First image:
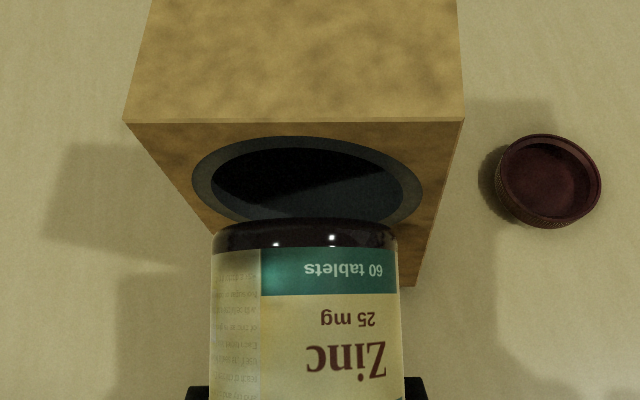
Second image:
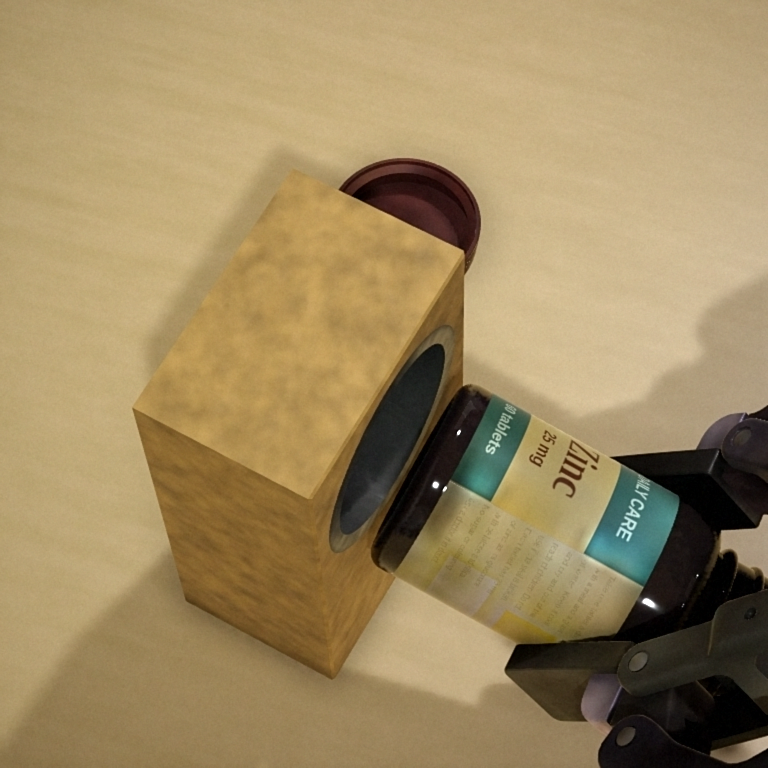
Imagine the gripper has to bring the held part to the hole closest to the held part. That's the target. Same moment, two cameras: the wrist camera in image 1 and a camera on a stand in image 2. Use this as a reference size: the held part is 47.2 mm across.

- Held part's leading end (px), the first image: [304, 229]
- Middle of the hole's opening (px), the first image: [307, 196]
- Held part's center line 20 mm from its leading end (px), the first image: [305, 308]
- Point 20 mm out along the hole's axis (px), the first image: [301, 273]
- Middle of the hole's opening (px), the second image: [393, 439]
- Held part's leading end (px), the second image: [414, 468]
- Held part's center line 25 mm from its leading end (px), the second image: [511, 521]
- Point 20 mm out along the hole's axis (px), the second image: [471, 479]
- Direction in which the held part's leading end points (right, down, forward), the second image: [-0.87, -0.48, -0.01]
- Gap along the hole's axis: 6 mm
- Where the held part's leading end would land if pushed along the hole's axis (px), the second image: [391, 456]
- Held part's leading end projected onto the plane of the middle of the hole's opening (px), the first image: [306, 208]
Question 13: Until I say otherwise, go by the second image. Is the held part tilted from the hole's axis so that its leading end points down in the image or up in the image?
Up
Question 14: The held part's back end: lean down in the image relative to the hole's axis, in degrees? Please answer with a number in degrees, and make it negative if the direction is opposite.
2
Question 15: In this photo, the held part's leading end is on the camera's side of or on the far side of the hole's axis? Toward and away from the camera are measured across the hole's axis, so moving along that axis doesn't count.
Far side
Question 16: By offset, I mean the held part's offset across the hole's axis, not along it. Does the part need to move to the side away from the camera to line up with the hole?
No
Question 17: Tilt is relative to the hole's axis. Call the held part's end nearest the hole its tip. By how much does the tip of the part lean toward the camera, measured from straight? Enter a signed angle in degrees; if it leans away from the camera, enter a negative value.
14°
